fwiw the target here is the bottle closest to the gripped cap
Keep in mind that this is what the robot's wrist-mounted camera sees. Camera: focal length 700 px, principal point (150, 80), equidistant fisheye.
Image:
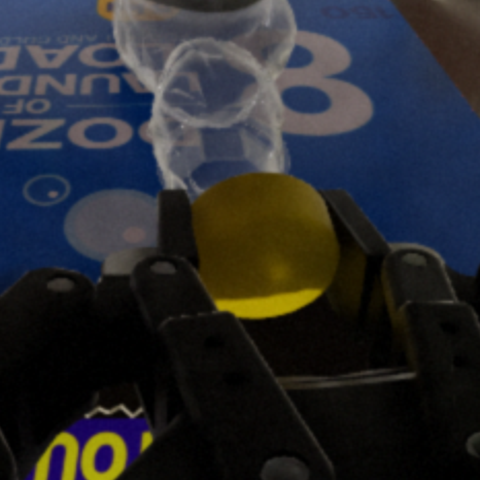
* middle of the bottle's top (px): (224, 201)
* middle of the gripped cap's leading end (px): (255, 226)
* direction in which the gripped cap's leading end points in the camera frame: [-0.03, -0.53, 0.85]
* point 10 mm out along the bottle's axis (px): (228, 228)
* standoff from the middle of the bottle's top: 11 mm
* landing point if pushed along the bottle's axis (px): (249, 197)

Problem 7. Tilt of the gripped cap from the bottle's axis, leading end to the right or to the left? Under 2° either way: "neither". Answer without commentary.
neither

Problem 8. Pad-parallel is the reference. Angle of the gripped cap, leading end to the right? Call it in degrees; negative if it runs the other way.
-1

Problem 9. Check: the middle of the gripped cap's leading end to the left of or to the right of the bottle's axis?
right

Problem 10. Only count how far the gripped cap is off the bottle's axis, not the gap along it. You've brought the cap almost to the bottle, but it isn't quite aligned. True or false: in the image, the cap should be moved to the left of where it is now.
True
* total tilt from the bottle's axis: 1°
